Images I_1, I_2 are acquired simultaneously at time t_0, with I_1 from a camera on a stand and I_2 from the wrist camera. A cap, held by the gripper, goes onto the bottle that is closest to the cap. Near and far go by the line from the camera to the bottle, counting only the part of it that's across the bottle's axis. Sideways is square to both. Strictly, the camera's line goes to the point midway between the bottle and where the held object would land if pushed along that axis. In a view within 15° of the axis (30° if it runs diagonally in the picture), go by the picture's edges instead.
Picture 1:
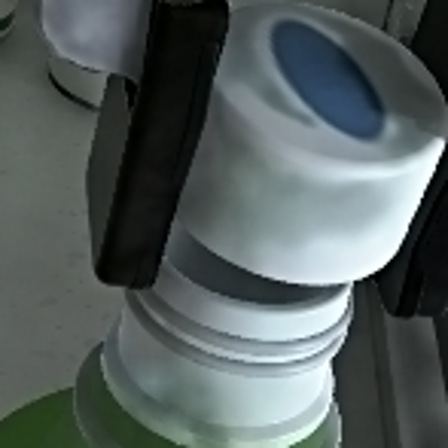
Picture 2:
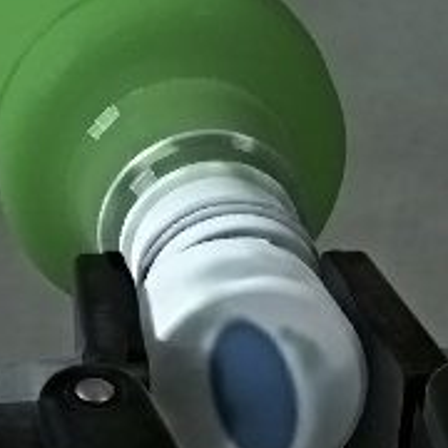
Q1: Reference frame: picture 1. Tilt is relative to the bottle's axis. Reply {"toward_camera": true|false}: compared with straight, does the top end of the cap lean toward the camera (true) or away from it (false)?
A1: {"toward_camera": true}

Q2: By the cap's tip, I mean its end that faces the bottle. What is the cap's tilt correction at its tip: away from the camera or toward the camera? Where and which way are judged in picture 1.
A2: The tip needs 8° toward the camera.

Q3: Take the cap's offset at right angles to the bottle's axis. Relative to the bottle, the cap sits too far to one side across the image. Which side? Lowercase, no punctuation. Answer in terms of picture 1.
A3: right

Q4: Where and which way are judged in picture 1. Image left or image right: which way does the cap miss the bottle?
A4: Image right

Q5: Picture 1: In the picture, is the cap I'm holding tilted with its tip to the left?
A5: Yes

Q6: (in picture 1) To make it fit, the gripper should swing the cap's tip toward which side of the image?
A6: Right

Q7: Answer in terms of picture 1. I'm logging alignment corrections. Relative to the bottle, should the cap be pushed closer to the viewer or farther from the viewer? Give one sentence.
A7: It should be pushed closer to the viewer.
